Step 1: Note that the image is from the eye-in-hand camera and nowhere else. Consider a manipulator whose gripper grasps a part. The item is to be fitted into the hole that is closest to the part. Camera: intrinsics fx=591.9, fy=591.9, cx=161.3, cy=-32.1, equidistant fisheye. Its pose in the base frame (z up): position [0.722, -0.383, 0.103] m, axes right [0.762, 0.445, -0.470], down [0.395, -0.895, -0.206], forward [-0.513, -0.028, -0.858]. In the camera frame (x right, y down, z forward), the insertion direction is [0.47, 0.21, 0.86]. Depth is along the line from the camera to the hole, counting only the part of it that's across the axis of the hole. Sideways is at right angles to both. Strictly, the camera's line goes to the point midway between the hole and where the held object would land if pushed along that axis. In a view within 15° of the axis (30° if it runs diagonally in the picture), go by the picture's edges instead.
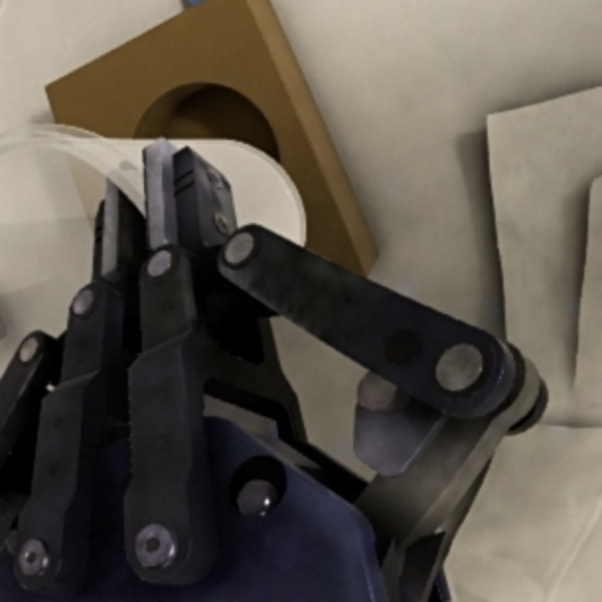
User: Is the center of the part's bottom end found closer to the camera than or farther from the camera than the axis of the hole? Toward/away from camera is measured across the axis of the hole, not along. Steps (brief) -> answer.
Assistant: Leading end at [221, 224], hole at [200, 163]
Gap along the axis ≈ 27.9 mm
Pushed straight in, it lands at [243, 214]
Its miss has a component of 23.9 px closer to the camera
Scale that way ≈ 1.83 px/mm
Offset = 23.9 / 1.83 = 13.1 mm
=> Closer
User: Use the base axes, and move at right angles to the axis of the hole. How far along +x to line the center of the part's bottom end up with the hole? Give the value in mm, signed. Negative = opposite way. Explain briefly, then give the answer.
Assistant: Move down in the image ≈ -31.6 mm, along [0.77, -0.64, 0.00]
Move farther from the camera ≈ 13.1 mm, along [-0.64, -0.77, 0.00]
x: -31.6 × 0.77 + 13.1 × -0.64 = -32.7 mm
=> -32.7
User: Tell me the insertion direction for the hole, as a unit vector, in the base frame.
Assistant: [0.00, 0.00, -1.00]
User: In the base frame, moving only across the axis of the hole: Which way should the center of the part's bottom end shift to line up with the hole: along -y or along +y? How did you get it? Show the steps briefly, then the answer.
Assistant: Move down in the image ≈ -31.6 mm, along [0.77, -0.64, 0.00]
Move farther from the camera ≈ 13.1 mm, along [-0.64, -0.77, 0.00]
y: -31.6 × -0.64 + 13.1 × -0.77 = 10.1 mm
=> +y
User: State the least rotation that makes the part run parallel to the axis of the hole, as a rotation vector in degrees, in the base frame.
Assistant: [-1, 0, 0]
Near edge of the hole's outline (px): [275, 136]
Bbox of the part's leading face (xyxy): [145, 139, 306, 305]
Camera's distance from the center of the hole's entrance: 30.7 cm
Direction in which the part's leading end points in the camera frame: [0.47, 0.20, 0.86]
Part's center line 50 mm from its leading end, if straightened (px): [170, 247]
